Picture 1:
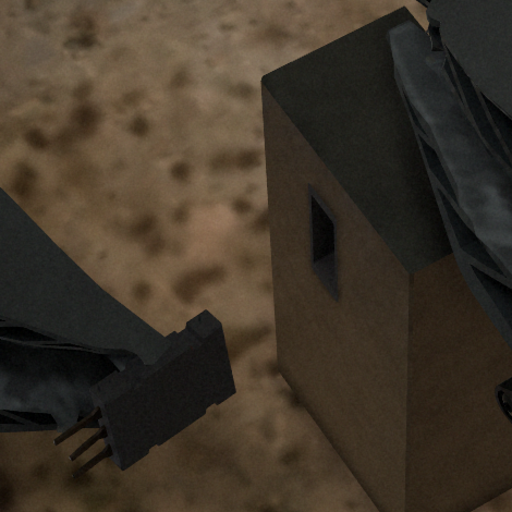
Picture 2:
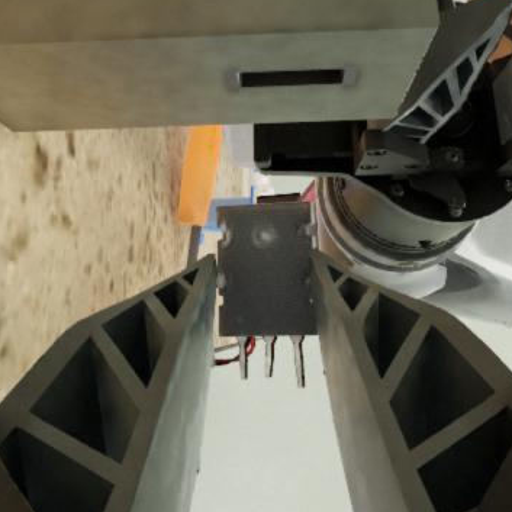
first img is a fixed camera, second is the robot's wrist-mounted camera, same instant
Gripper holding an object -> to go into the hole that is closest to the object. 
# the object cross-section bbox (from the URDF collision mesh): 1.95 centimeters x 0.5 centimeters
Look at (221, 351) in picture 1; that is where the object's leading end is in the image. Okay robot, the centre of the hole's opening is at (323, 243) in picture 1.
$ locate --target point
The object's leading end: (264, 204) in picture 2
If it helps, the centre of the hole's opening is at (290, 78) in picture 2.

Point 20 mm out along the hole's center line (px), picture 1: (227, 294)
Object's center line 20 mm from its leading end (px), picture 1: (131, 413)
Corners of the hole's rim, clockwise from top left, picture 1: (311, 193), (333, 223), (335, 292), (313, 263)
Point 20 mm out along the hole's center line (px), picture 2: (294, 170)
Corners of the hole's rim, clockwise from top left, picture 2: (236, 72), (345, 68), (342, 83), (239, 87)
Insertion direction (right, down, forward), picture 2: [-0.03, -0.94, 0.33]
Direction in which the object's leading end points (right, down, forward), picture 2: [-0.04, -0.98, 0.20]
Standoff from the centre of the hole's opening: 25.2 mm
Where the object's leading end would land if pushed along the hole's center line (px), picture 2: (262, 90)
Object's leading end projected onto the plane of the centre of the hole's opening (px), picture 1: (342, 287)
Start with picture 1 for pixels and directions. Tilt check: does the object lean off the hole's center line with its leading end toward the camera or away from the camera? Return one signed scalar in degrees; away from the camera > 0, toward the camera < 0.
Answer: 4
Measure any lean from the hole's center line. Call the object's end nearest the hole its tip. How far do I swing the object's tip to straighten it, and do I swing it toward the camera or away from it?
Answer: 4°, toward the camera
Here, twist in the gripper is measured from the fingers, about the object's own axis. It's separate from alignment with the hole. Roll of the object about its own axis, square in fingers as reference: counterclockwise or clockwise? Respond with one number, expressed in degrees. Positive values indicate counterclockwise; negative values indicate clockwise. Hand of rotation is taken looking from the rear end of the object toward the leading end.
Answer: 12
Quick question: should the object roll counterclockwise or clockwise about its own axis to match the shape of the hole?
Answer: Clockwise
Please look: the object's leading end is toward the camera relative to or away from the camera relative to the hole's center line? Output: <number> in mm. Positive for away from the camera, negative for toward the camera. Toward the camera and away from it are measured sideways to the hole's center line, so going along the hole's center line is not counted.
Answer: 2.4
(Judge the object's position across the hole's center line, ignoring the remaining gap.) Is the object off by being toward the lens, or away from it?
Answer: Away from the lens, 2.4 mm.
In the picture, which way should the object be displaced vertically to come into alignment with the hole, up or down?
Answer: Up
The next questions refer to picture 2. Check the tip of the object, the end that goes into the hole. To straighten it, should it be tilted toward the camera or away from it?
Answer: Away from it
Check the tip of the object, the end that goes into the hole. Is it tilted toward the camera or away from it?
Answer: Toward the camera
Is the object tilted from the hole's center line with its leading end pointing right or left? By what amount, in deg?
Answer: 1° left
